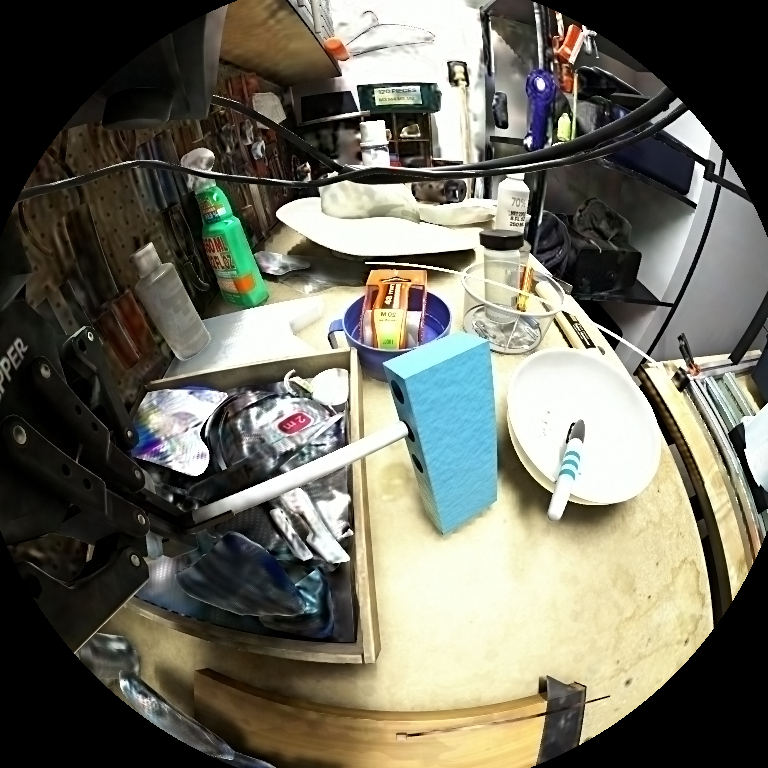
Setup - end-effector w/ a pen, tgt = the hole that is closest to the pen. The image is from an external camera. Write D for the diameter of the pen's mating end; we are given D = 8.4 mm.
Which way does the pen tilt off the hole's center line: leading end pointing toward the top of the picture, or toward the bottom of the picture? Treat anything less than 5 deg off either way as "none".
none

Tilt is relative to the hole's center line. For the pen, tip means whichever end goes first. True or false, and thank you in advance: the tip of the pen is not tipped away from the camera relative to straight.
False
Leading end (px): (404, 428)
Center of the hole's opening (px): (408, 431)
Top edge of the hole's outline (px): (402, 420)
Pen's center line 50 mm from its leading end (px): (311, 471)
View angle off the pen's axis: 69 deg
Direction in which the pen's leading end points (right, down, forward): [0.86, -0.36, 0.35]
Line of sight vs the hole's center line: 76 deg
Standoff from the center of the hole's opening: 0.19 cm
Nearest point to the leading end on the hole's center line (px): (405, 432)
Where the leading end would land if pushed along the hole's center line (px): (407, 426)
